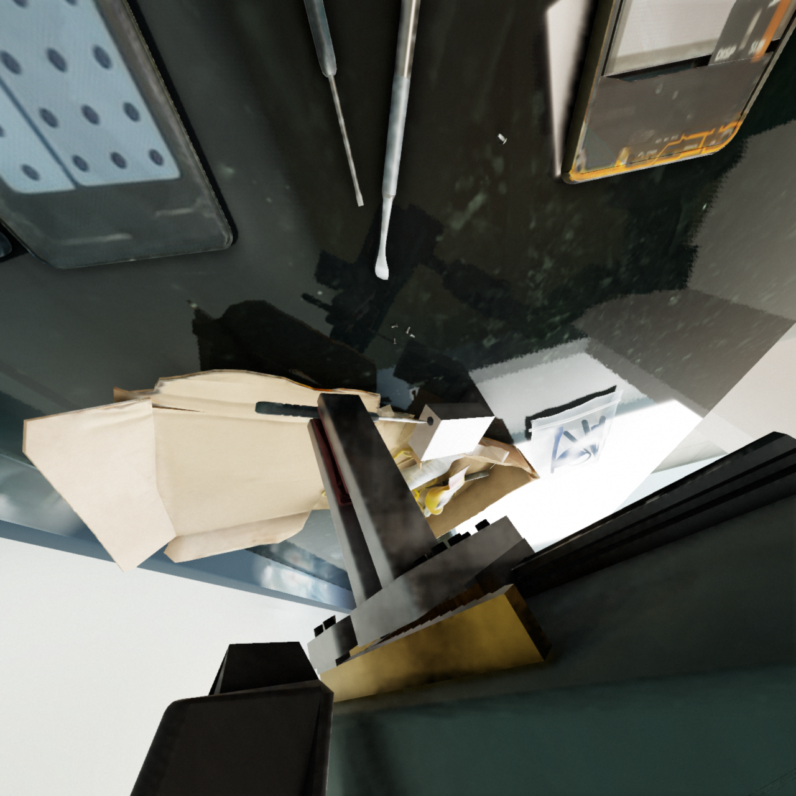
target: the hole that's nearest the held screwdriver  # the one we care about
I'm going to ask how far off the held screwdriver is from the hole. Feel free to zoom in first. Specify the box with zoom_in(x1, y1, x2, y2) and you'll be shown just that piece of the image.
zoom_in(360, 370, 460, 470)
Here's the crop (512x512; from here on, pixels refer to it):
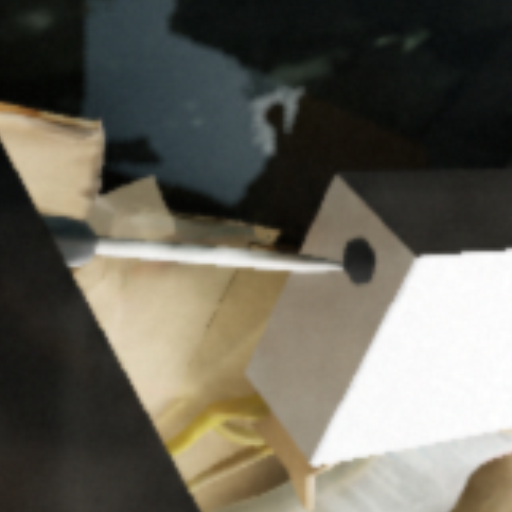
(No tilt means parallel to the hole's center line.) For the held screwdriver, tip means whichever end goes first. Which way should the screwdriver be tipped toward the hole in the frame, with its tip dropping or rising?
rising
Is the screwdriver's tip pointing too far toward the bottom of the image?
Yes
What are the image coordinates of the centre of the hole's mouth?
(359, 261)
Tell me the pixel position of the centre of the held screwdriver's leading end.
(340, 266)
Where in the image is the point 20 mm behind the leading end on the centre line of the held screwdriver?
(191, 253)
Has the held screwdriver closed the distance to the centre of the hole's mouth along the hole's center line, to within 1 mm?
No
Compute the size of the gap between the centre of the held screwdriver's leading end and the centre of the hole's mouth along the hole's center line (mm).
3
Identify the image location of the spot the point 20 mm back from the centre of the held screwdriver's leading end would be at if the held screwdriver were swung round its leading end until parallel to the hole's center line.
(191, 277)
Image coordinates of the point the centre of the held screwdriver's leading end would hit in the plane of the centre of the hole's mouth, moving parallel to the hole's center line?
(360, 264)
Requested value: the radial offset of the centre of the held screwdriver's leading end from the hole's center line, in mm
0
